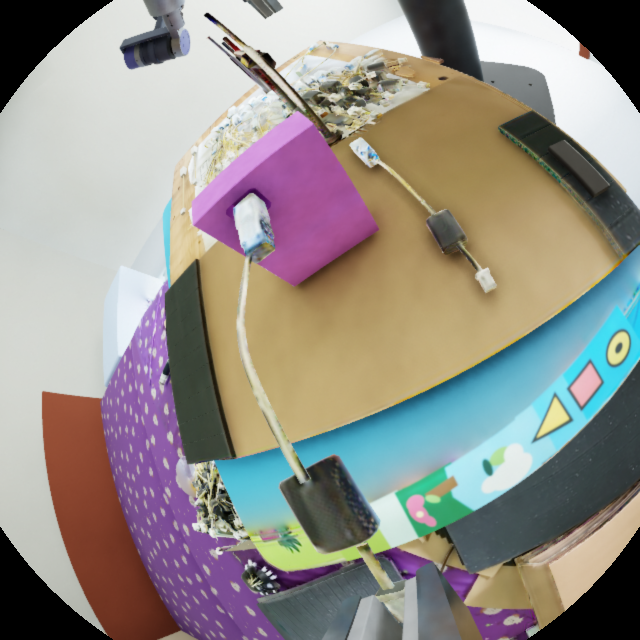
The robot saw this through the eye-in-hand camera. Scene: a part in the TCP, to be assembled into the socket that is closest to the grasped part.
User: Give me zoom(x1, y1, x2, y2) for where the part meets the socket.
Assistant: zoom(170, 130, 320, 280)
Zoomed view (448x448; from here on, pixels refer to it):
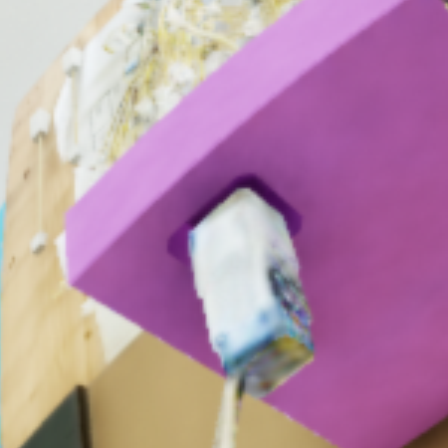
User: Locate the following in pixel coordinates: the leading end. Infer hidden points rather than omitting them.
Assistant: (234, 225)
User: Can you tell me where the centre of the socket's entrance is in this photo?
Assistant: (235, 233)
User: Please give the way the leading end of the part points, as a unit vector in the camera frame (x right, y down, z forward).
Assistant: [-0.34, -0.82, 0.45]
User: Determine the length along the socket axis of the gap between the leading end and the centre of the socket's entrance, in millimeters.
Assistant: 6
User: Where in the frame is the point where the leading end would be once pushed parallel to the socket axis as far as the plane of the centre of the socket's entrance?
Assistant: (227, 204)
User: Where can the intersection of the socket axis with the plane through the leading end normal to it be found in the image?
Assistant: (242, 255)
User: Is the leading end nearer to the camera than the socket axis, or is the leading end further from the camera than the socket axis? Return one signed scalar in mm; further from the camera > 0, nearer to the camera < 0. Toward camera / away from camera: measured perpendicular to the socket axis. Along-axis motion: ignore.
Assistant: -6
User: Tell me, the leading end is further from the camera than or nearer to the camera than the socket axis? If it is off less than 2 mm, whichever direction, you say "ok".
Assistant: Nearer
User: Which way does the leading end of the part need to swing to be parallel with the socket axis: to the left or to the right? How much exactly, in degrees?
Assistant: 1° left
